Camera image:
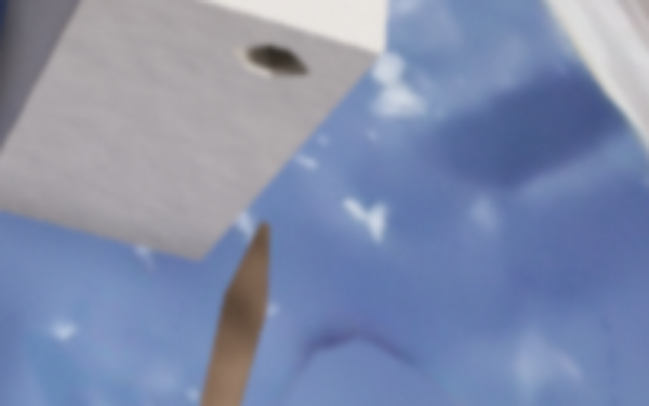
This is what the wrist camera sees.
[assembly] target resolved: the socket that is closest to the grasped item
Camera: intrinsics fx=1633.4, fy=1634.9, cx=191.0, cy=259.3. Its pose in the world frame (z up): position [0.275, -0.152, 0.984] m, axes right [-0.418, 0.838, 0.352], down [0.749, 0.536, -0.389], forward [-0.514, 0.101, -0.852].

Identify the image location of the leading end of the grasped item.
(265, 223)
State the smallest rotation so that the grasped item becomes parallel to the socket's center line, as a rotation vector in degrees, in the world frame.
[0, -1, 7]
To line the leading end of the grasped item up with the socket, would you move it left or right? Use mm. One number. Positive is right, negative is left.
-1.1
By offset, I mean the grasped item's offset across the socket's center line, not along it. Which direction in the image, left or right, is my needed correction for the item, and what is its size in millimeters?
Left, 1.1 mm
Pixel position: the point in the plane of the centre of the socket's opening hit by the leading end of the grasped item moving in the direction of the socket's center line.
(274, 125)
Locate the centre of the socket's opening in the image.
(271, 61)
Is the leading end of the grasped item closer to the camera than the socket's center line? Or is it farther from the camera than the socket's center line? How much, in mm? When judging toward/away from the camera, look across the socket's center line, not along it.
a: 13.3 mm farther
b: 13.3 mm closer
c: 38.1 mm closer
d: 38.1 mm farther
a
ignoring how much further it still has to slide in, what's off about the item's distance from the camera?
it's too far
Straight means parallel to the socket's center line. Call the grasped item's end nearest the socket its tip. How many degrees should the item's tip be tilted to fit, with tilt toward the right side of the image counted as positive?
-7°
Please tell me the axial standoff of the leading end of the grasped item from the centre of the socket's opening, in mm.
13.1
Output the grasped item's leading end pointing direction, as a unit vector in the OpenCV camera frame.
[0.23, -0.86, 0.46]
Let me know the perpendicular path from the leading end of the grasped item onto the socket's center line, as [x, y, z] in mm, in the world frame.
[1.9, -5.2, 12.1]
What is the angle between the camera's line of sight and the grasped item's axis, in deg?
61
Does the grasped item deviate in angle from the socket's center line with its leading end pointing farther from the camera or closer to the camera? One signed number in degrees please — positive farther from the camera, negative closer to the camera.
1
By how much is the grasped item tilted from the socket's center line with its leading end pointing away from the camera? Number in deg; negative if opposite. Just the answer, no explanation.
1
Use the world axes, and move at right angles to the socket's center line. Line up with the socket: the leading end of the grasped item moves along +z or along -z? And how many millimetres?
12.1 mm +z
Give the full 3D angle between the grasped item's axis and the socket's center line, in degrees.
7
